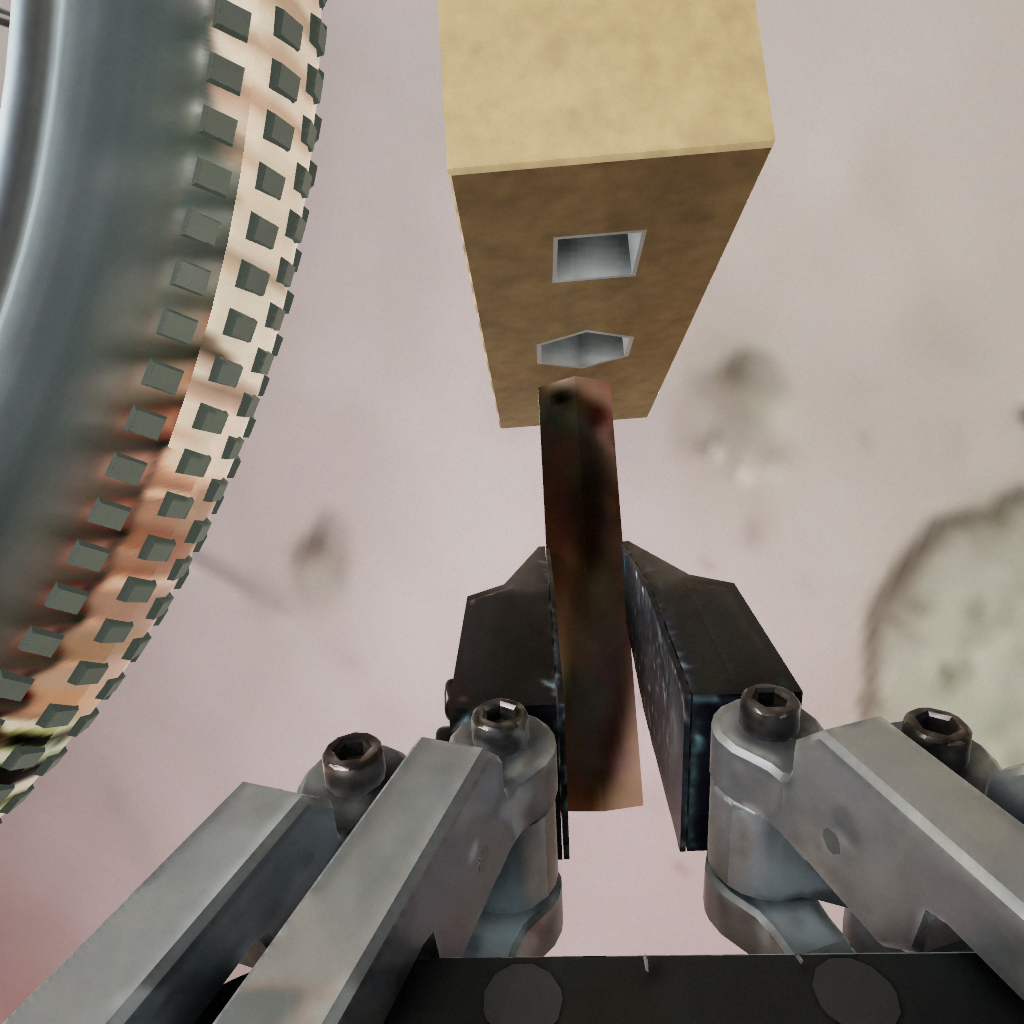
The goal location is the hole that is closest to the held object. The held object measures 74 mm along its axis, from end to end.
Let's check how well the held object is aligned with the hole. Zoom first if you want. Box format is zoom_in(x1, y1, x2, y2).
zoom_in(410, 230, 820, 640)
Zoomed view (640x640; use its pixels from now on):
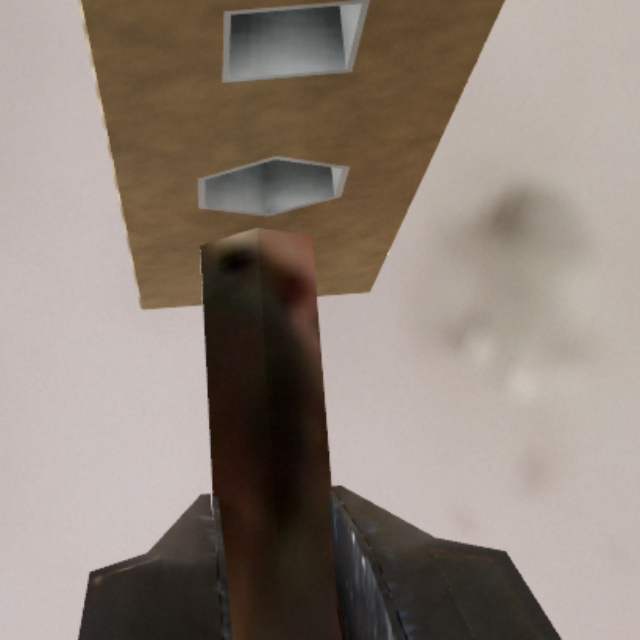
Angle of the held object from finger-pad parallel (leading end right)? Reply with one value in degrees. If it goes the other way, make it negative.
-2
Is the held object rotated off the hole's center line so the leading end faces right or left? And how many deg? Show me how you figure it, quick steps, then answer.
Leading end at [254, 253]
30 mm back along its center line: [279, 491]
If it were straight, that would be at [275, 495]
The difference has a component of 4.2 px right
At about 8.6 px/mm, that's 4.2 / 8.6 = 0.5 mm
Its back end leans asin(0.5 / 30) = 1° that way, so its leading end points left
=> left, 1°
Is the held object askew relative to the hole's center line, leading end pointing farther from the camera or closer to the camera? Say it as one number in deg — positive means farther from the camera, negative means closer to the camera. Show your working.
If it were straight, the held object would be seen about 71° from end-on
It's seen about 66° from end-on
Its back end leans 71 - 66 = 5° closer to the camera, so its leading end points farther from the camera
=> 5
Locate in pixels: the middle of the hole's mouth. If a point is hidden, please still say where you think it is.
[271, 188]
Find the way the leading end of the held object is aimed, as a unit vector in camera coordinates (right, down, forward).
[-0.07, -0.96, 0.26]
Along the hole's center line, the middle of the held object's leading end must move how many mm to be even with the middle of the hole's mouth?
8.0 mm
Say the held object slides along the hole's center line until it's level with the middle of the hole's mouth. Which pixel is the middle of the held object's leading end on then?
[249, 191]
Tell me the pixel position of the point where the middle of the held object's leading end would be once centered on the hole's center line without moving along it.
[277, 250]
